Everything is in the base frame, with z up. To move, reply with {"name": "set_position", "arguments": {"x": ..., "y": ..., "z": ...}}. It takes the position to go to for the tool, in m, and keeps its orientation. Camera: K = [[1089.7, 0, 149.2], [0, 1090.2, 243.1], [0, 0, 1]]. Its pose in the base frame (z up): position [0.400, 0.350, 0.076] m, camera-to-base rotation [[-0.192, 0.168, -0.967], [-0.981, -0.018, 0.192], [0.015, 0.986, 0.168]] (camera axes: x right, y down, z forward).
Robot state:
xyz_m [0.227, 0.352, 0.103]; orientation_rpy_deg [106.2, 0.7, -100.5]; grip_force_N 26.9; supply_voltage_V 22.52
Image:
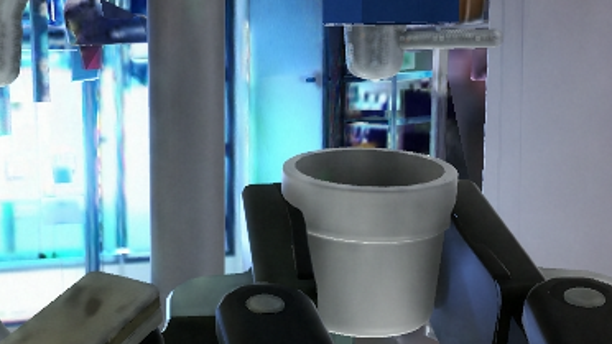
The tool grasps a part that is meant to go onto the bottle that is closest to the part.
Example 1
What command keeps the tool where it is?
{"name": "set_position", "arguments": {"x": 0.227, "y": 0.352, "z": 0.103}}

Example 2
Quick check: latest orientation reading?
[106.2, 0.7, -100.5]
